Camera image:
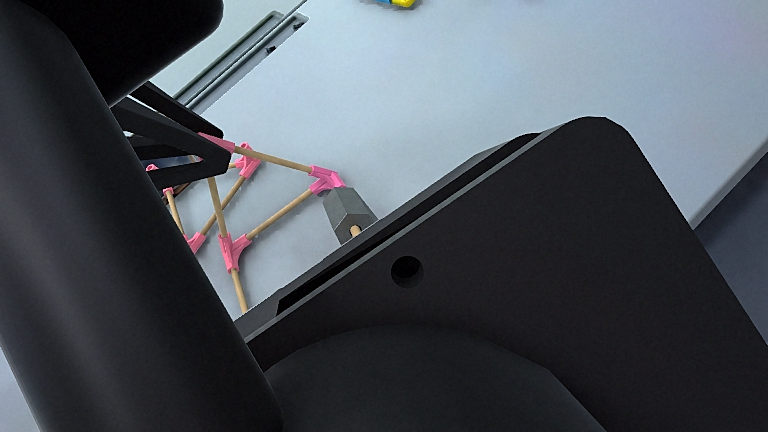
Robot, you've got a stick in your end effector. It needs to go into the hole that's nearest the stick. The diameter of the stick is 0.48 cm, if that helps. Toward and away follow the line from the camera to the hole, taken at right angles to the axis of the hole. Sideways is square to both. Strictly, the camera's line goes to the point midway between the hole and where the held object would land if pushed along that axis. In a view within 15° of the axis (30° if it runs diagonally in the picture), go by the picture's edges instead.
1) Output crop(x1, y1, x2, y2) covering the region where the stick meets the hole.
crop(300, 180, 400, 280)
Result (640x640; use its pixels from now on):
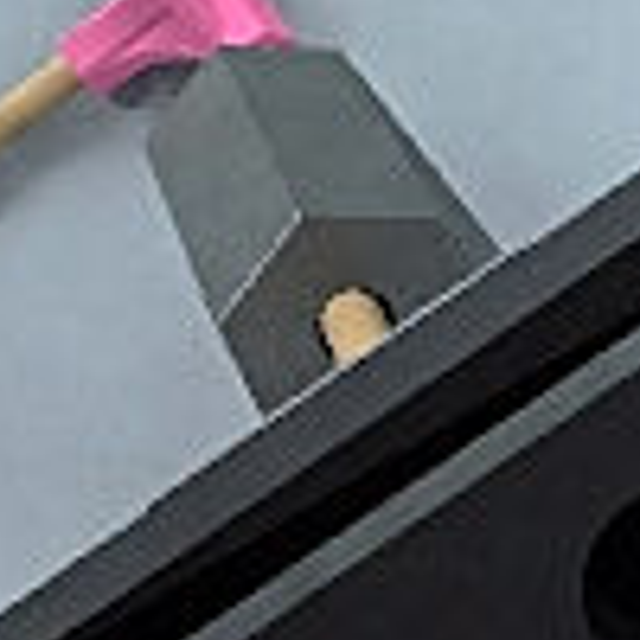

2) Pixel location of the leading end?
[349, 314]

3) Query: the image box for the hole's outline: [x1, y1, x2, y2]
[315, 290, 396, 363]

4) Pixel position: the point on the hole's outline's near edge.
[339, 294]

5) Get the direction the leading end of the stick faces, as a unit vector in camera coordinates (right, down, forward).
[-0.31, -0.49, 0.82]

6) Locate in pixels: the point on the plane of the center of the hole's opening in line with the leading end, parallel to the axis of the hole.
[342, 300]

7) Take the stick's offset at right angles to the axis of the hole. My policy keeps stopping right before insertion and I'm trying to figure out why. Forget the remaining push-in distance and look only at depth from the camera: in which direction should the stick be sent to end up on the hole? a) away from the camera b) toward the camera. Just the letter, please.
a

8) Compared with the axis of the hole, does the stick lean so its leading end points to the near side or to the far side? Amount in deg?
Hard to tell from this view: probably between 47° to the near side and 2° to the far side. A closer look or another angle would help.
